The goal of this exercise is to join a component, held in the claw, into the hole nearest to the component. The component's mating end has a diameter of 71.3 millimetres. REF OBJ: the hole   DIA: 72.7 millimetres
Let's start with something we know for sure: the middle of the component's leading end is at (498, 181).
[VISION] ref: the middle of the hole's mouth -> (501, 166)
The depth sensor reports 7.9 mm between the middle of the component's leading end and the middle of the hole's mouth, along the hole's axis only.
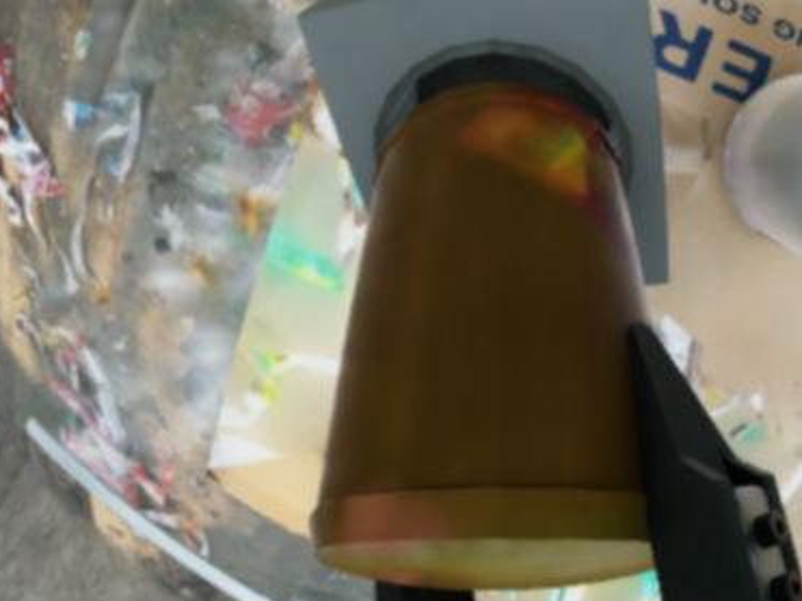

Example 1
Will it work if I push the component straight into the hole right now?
Not yet. Swing the component's tail end 9° left and 8° closer to the camera, pivoting on its leading end. Then slide it straight in.
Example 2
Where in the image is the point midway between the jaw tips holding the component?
(511, 380)
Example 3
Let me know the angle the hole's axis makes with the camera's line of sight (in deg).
33°
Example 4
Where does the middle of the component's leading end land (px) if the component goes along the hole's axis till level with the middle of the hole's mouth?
(501, 167)
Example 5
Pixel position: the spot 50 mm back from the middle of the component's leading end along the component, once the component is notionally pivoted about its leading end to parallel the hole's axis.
(472, 306)
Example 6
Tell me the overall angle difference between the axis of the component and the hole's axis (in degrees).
12°
